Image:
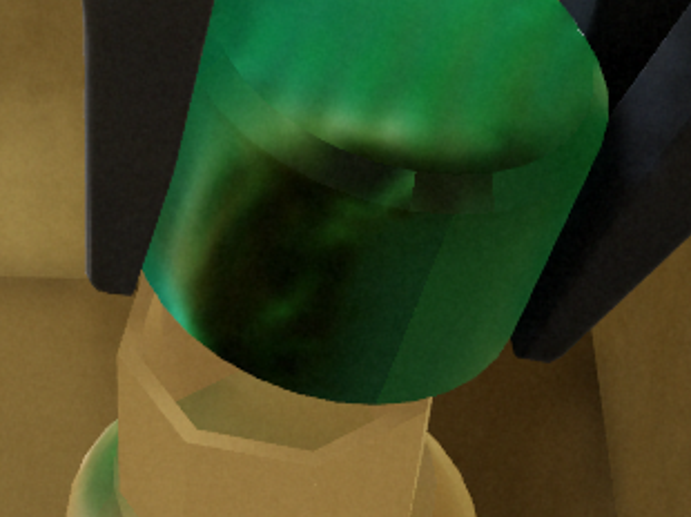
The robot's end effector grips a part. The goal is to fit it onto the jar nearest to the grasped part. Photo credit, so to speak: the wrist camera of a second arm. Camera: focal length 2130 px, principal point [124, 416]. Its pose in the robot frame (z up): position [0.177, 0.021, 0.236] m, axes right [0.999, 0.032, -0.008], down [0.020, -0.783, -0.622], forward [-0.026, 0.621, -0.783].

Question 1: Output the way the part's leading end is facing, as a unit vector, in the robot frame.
[-0.19, 0.00, -0.98]
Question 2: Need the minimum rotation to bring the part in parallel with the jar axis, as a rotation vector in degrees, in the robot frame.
[0, -11, 0]
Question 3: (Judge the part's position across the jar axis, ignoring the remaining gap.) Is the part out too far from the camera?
Yes
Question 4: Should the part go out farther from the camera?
No
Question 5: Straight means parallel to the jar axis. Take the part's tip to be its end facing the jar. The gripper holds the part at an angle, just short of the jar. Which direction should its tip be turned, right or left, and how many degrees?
Right, 11 degrees
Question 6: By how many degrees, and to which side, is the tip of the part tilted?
11° to the left
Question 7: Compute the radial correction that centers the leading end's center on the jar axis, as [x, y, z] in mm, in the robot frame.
[-3.4, -4.2, 0.0]
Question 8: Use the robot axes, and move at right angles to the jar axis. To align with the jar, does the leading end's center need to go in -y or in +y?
-y
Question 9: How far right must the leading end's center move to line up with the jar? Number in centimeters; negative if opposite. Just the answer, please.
-0.30
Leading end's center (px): [327, 249]
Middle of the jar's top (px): [282, 332]
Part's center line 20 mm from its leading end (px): [397, 65]
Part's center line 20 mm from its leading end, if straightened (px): [345, 61]
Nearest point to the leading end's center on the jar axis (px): [285, 288]
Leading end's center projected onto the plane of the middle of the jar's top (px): [323, 294]
